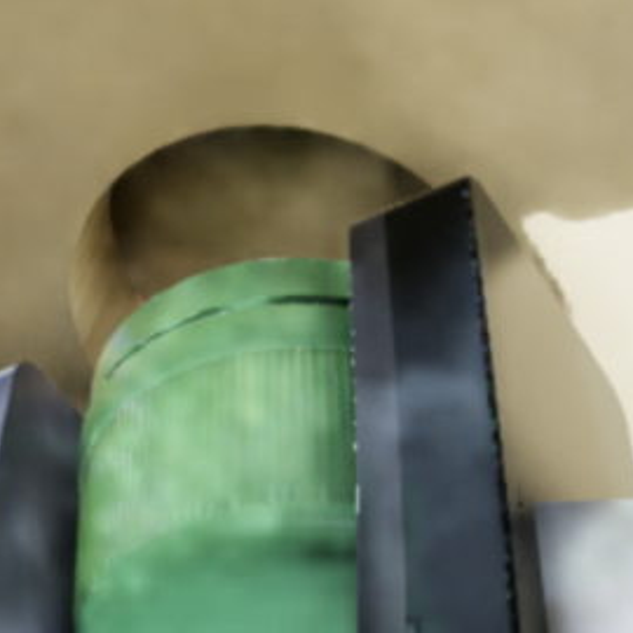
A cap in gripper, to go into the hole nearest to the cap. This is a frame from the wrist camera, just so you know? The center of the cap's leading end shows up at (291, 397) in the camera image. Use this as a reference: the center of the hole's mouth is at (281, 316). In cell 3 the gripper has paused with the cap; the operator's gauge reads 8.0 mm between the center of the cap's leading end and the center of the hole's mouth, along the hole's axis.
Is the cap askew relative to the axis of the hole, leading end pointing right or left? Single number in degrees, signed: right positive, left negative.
-12.3
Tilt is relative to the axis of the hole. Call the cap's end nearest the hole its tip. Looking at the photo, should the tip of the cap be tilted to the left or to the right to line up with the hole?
To the right.
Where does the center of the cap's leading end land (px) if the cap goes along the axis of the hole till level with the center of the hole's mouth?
(310, 323)
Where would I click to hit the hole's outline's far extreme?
(240, 476)
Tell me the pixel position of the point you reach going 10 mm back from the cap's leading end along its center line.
(296, 526)
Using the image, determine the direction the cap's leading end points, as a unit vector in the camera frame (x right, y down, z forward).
[-0.02, -0.68, 0.73]
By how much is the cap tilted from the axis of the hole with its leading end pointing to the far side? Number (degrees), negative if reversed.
-8.9
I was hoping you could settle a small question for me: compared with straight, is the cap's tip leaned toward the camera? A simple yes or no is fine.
Yes
